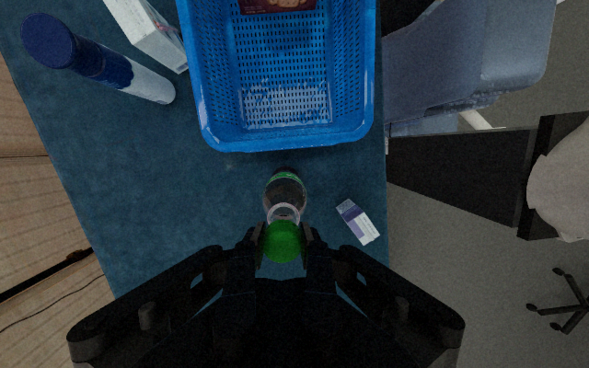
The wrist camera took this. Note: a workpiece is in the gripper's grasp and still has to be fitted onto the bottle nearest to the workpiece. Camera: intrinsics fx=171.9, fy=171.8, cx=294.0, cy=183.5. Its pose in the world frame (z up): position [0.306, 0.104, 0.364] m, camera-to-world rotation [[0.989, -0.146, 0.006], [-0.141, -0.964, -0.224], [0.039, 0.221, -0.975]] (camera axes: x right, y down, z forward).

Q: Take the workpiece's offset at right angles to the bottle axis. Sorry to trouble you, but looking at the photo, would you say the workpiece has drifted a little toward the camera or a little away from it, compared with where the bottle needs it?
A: away
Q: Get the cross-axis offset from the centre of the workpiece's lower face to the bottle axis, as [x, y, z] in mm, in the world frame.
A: [0.4, 2.3, 0.0]
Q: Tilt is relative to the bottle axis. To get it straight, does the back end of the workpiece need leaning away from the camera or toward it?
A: Toward the camera
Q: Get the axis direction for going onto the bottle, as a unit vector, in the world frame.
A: [0.00, 0.00, -1.00]
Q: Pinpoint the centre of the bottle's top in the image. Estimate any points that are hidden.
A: (283, 226)
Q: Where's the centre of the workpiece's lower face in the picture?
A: (282, 235)
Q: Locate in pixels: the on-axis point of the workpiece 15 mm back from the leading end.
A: (282, 246)
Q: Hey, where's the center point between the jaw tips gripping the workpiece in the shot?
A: (282, 234)
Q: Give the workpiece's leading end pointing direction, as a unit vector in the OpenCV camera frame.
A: [-0.05, -0.30, 0.95]
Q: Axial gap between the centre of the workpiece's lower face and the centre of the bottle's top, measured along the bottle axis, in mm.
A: 12.3 mm
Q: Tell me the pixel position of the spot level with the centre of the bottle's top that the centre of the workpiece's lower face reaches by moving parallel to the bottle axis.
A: (283, 228)
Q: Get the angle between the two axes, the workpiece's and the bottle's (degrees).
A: 5°
